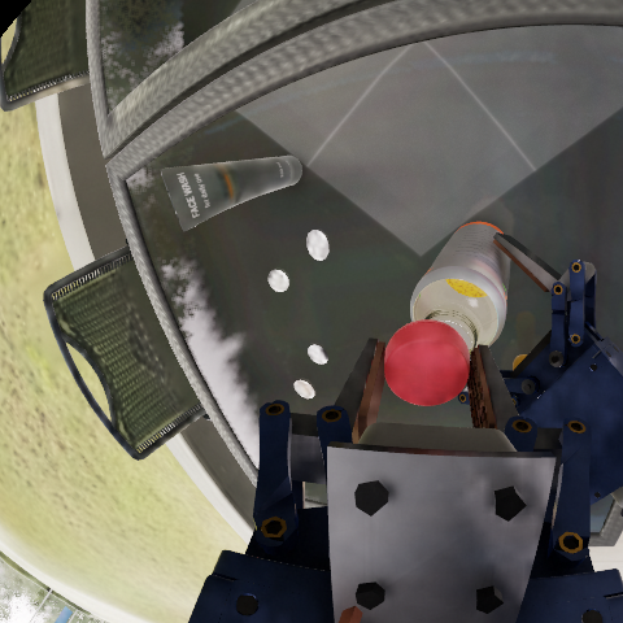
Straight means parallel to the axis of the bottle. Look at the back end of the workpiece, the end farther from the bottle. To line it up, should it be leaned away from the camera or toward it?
Away
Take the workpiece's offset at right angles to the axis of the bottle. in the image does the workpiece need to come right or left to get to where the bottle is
right
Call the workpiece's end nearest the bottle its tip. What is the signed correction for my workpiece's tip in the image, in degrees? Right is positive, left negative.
12°
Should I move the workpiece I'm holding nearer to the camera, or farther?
I should move it farther.
